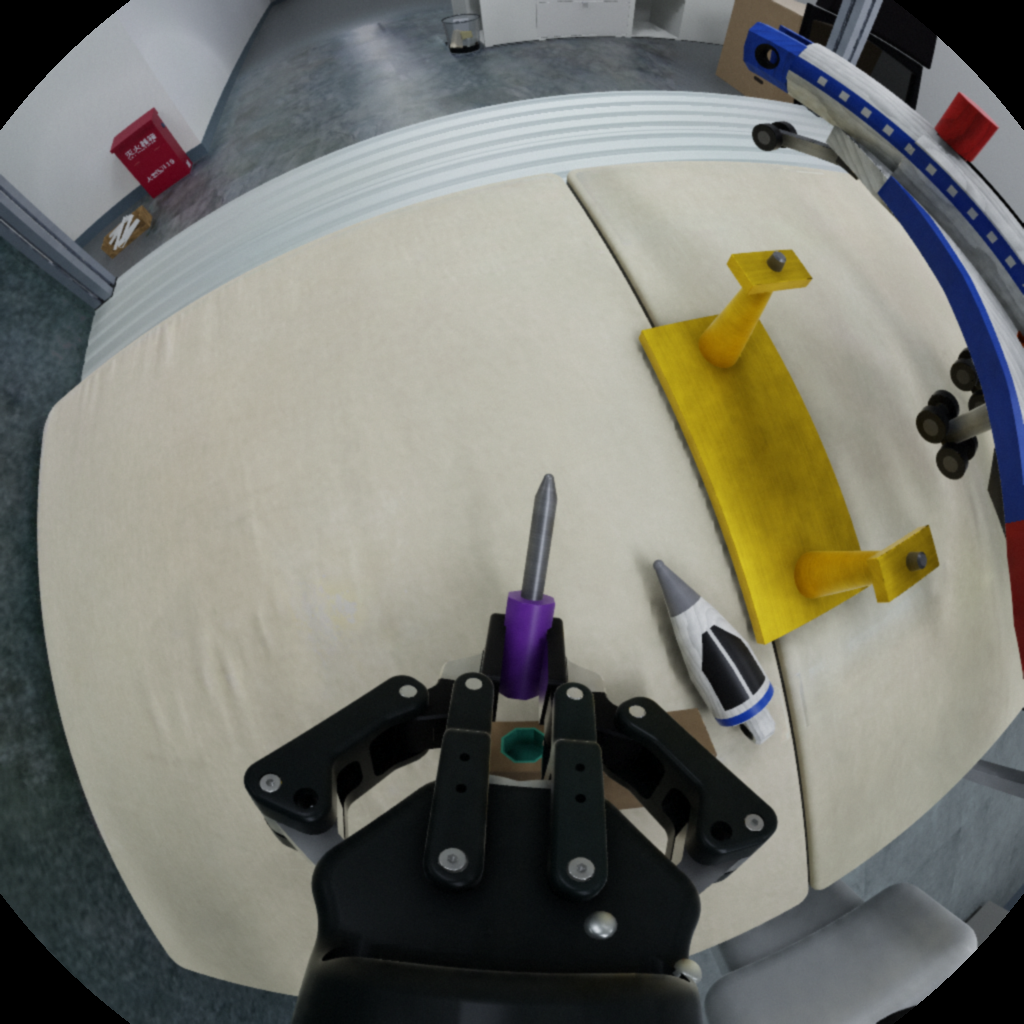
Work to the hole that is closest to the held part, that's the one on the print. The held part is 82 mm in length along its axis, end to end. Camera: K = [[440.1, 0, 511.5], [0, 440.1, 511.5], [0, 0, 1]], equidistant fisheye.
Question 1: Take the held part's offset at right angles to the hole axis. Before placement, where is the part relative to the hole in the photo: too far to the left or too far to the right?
It's too far to the left.
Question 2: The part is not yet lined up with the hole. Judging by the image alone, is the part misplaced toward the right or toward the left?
Toward the left
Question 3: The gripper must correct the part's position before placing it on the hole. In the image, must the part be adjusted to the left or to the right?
To the right
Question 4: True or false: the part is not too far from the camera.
False
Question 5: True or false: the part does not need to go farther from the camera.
True
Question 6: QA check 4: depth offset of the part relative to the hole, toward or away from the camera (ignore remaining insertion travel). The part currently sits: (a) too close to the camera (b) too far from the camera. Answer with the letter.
b
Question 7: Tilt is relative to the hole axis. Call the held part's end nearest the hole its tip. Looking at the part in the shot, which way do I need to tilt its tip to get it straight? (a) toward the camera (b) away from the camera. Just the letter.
b
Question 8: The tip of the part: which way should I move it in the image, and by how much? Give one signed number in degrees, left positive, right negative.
-11°
